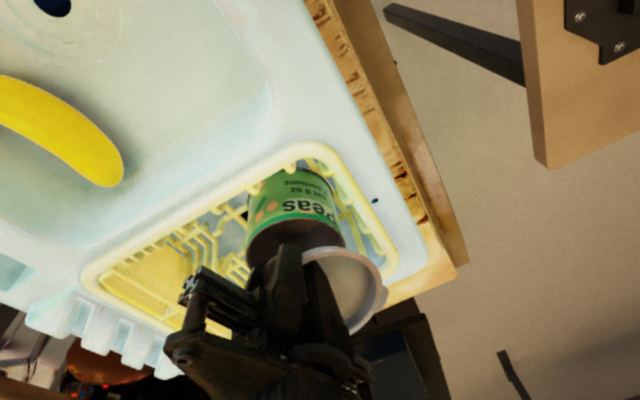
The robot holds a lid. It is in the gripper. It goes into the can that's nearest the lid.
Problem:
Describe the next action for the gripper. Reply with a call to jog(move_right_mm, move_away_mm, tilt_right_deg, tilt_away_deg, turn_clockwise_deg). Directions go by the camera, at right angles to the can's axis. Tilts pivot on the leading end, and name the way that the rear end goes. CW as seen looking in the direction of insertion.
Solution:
jog(-12.5, -2.0, -8, 12, 0)
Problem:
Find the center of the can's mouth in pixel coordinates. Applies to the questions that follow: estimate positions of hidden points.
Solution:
(296, 255)
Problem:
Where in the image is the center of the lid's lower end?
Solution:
(322, 289)
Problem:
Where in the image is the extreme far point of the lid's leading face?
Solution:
(327, 325)
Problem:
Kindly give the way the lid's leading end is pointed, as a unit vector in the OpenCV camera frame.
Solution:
[-0.25, -0.40, 0.88]
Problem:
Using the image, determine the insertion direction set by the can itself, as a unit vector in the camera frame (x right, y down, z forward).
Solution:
[-0.14, -0.60, 0.79]
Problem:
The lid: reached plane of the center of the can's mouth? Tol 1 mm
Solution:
No
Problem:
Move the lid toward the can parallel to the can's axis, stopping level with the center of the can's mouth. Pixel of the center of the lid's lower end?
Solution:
(316, 255)
